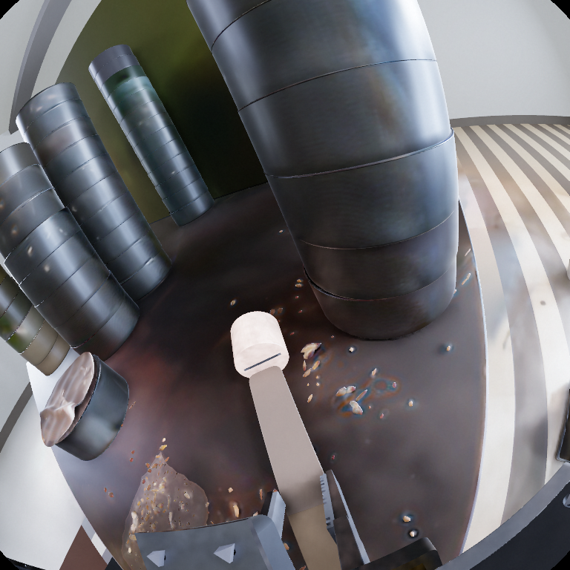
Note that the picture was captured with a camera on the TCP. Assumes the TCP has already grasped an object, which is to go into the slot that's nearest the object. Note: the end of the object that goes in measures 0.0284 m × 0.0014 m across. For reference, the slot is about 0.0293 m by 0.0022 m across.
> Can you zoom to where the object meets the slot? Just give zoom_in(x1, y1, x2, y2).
zoom_in(180, 320, 340, 480)
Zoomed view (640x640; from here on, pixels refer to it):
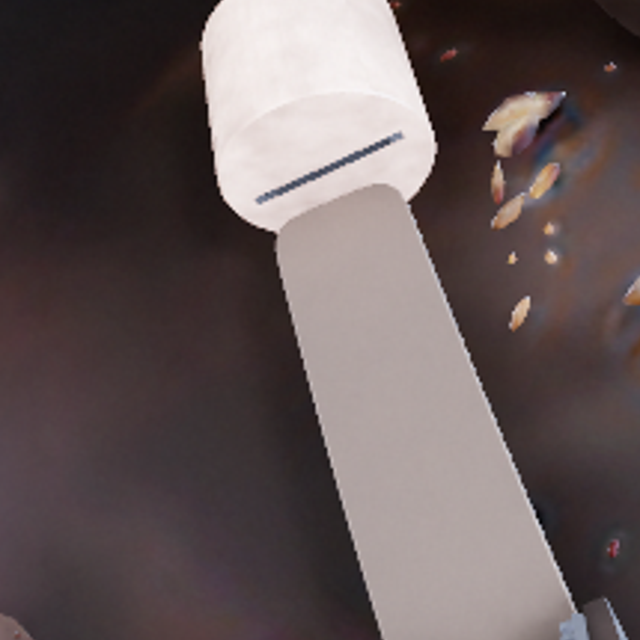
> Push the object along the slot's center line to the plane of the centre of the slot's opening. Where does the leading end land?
(325, 168)
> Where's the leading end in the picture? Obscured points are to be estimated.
(332, 200)
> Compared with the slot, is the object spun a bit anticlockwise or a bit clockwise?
clockwise
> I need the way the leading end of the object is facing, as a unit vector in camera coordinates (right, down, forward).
[-0.29, -0.52, 0.81]
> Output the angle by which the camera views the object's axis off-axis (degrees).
51°
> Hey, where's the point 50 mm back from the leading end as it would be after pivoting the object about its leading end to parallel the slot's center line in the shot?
(384, 412)
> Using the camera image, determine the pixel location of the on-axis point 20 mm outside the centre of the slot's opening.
(345, 243)
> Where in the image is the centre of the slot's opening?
(328, 169)
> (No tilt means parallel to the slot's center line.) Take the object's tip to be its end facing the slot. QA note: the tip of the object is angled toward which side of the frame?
Left
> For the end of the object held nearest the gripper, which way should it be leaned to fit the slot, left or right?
left
